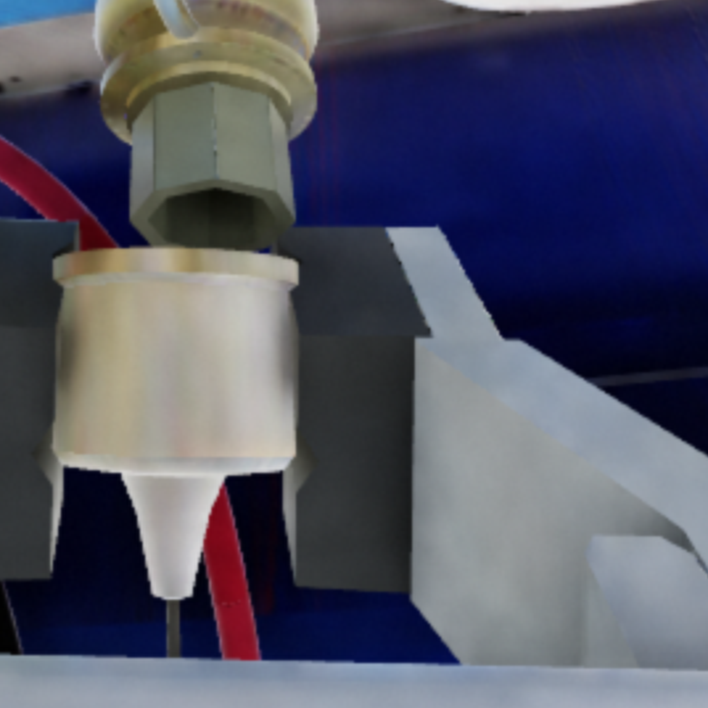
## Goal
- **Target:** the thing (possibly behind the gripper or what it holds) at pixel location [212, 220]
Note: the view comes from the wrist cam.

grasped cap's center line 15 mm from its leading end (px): [172, 511]
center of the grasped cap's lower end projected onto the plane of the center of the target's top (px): [175, 224]
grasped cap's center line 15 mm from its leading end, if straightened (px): [176, 505]
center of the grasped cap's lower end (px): [175, 263]
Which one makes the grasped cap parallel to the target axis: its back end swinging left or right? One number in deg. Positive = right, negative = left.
1.3
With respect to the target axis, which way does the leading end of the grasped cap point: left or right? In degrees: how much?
right, 1.3 deg
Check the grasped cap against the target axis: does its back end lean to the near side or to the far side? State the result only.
far side
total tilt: 16.8 deg
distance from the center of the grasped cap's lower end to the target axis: 3.2 mm
